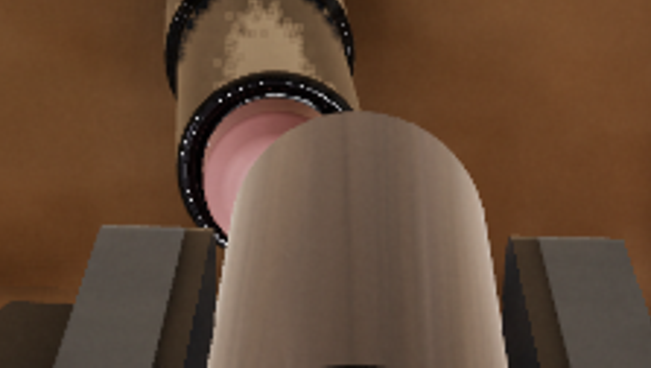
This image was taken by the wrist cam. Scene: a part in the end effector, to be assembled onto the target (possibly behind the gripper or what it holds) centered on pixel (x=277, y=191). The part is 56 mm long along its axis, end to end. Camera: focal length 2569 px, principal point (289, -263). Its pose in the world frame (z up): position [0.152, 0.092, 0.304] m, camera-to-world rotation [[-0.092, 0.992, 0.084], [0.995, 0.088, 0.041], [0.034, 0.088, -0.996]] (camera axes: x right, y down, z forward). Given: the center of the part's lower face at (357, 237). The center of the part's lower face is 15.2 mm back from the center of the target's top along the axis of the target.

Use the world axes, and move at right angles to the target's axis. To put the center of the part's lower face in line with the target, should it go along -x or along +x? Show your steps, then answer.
Move right ≈ -5.4 mm, along [-0.25, 0.97, 0.00]
Move to the far side ≈ -0.2 mm, along [0.97, 0.25, 0.00]
x: -5.4 × -0.25 + -0.2 × 0.97 = 1.2 mm
Answer: +x

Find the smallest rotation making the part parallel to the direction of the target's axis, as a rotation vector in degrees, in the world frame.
[-3, 0, 0]

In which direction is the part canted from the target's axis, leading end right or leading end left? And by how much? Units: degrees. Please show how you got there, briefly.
Leading end at (357, 237)
20 mm back along its center line: (357, 322)
If it were straight, that would be at (376, 323)
The difference has a component of 18.1 px left
At about 15.4 px/mm, that's 18.1 / 15.4 = 1.2 mm
Its rear end leans asin(1.2 / 20) = 3° that way, so its leading end points right
Answer: Right, 3°

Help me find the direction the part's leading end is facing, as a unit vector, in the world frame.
[0.00, 0.06, -1.00]

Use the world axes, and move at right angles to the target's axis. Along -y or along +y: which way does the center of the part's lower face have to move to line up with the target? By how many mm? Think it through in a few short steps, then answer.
Move right ≈ -5.4 mm, along [-0.25, 0.97, 0.00]
Move to the far side ≈ -0.2 mm, along [0.97, 0.25, 0.00]
y: -5.4 × 0.97 + -0.2 × 0.25 = -5.3 mm
Answer: -y, 5.3 mm

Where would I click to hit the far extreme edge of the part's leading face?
(377, 360)

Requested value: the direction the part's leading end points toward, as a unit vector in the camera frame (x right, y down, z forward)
[0.03, -0.08, 1.00]

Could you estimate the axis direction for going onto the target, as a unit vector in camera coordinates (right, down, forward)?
[-0.03, -0.09, 1.00]

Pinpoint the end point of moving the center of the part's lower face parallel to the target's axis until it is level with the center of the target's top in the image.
(346, 182)
